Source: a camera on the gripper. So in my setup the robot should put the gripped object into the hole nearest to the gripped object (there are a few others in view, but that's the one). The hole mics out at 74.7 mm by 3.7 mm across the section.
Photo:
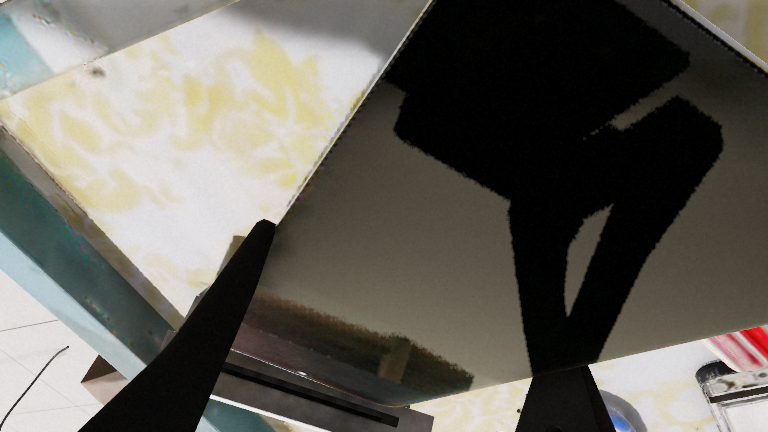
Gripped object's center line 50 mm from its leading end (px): (355, 343)
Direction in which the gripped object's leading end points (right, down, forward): [-0.44, 0.40, 0.80]
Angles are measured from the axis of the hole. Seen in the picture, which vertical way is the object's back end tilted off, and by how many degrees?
Up, 4.4°
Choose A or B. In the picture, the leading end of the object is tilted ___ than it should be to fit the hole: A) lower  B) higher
A
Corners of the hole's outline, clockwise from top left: (206, 355), (399, 417), (397, 428), (202, 366)
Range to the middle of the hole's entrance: 20.0 cm
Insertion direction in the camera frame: [-0.30, 0.35, 0.88]
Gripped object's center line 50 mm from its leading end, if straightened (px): (329, 356)
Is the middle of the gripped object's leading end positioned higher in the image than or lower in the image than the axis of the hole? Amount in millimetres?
Higher, 6.4 mm
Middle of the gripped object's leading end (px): (299, 372)
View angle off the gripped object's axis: 19.5°
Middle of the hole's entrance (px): (304, 392)
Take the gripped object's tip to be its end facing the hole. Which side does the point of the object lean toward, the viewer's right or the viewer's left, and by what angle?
The viewer's left, 8.4°
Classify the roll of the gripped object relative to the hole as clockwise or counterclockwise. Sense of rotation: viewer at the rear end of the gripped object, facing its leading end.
Clockwise
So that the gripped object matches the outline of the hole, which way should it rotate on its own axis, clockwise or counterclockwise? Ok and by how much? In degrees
Counterclockwise, 1.6°
